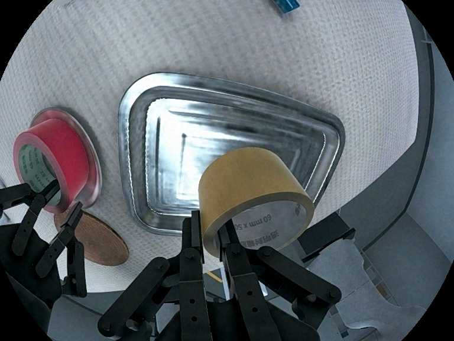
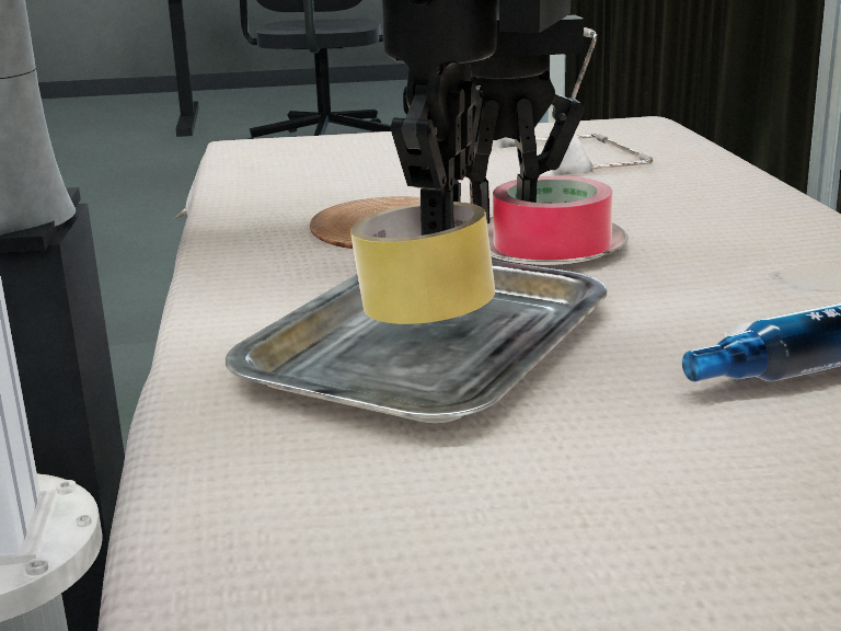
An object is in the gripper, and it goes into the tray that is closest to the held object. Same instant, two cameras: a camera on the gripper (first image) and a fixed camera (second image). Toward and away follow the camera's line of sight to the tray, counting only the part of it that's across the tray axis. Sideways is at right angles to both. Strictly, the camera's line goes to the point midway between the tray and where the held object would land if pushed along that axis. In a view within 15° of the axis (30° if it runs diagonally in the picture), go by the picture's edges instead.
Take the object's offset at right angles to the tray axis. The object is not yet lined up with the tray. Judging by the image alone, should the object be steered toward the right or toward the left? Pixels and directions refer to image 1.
Toward the right
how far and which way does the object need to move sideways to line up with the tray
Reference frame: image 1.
2.8 mm right
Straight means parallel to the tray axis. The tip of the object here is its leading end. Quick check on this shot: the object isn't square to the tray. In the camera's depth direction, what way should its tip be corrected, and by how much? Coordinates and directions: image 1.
Away from the camera, 6°
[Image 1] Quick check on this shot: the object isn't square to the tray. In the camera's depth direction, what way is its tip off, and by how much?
Toward the camera, 6°
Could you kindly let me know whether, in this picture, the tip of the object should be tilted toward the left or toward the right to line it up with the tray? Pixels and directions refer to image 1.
The tip should be tilted toward the left.
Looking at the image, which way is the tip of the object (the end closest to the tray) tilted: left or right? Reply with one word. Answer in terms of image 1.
right
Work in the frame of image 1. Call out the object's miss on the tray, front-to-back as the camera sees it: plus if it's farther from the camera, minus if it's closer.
-1.5 mm
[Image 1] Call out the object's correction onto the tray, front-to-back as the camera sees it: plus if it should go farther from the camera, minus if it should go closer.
+1.5 mm
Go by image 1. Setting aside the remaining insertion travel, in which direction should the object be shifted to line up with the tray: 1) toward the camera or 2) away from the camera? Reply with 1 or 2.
2
